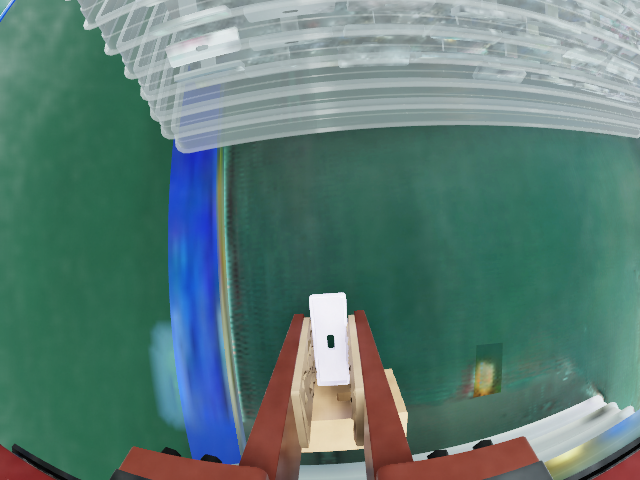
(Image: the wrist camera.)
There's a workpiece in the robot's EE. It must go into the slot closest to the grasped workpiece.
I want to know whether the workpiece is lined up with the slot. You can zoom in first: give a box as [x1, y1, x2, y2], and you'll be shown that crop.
[240, 250, 410, 420]
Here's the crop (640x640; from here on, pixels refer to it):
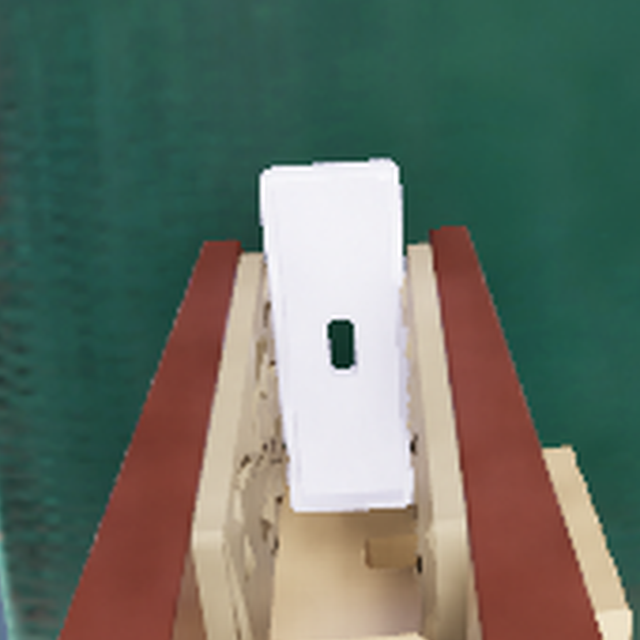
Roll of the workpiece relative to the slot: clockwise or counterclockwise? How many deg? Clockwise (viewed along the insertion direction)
Clockwise, 1 degree
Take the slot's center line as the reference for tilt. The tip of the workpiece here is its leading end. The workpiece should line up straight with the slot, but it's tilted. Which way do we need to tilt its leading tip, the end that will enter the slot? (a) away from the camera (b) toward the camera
b
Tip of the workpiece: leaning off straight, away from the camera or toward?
Away
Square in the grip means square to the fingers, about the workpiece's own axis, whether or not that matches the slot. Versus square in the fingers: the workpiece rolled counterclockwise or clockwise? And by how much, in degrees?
Counterclockwise, 1 degree
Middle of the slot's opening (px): (434, 548)
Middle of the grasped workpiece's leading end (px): (353, 501)
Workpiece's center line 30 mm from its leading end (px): (333, 231)
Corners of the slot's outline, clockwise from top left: (363, 538), (500, 526), (507, 556), (365, 569)
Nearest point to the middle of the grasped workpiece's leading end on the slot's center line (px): (431, 493)
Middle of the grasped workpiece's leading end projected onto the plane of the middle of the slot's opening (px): (358, 555)
